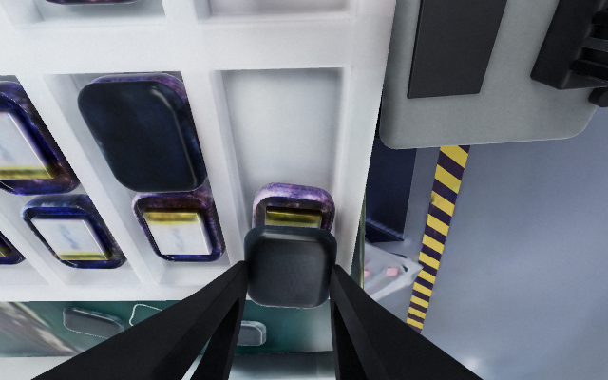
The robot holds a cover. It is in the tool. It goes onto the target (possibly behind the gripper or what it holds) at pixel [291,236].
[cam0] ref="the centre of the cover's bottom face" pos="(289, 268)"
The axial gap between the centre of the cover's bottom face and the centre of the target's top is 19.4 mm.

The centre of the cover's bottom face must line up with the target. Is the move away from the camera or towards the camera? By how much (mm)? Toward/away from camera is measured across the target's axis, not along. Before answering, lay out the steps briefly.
Leading end at (289, 268), target at (291, 236)
Gap along the axis ≈ 19.4 mm
Pushed straight on, it lands at (291, 236)
Its miss has a component of 0.1 px away from the camera
Scale that way ≈ 1.44 px/mm
Offset = 0.1 / 1.44 = 0.1 mm
Answer: 0.1 mm towards

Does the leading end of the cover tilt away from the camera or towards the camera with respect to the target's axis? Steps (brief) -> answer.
Leading end at (289, 268)
10 mm back along its center line: (288, 287)
If it were straight, that would be at (288, 289)
The difference has a component of 1.6 px towards the camera
At about 1.48 px/mm, that's 1.6 / 1.48 = 1.1 mm
Its tail end leans asin(1.1 / 10) = 6° that way, so its leading end points away from the camera
Answer: Away

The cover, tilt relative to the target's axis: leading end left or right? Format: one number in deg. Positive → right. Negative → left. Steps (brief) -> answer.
Leading end at (289, 268)
10 mm back along its center line: (288, 287)
If it were straight, that would be at (288, 289)
The difference has a component of 0.1 px left
At about 2.5 px/mm, that's 0.1 / 2.5 = 0.0 mm
Its tail end leans asin(0.0 / 10) = 0° that way
Answer: 0

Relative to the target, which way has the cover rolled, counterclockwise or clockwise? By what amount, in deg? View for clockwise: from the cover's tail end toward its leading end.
3° counterclockwise

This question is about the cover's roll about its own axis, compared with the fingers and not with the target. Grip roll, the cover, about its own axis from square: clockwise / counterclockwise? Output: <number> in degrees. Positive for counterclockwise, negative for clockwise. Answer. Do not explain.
-1

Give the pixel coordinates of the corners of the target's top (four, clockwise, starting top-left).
(264, 211), (323, 216), (315, 258), (263, 254)
